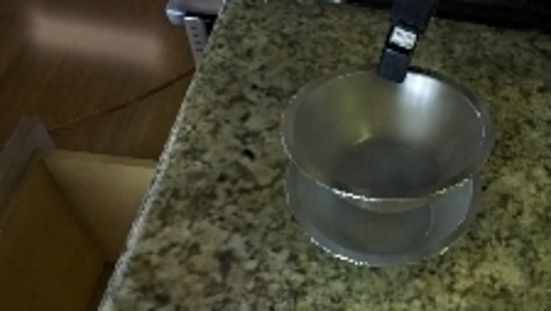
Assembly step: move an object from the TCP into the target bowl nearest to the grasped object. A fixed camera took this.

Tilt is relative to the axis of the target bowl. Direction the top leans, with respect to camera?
Away from the camera.
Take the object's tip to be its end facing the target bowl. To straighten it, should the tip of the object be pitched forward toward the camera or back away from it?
The tip should be pitched back away from the camera.
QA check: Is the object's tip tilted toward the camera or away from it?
The tip is tilted 9° toward the camera.
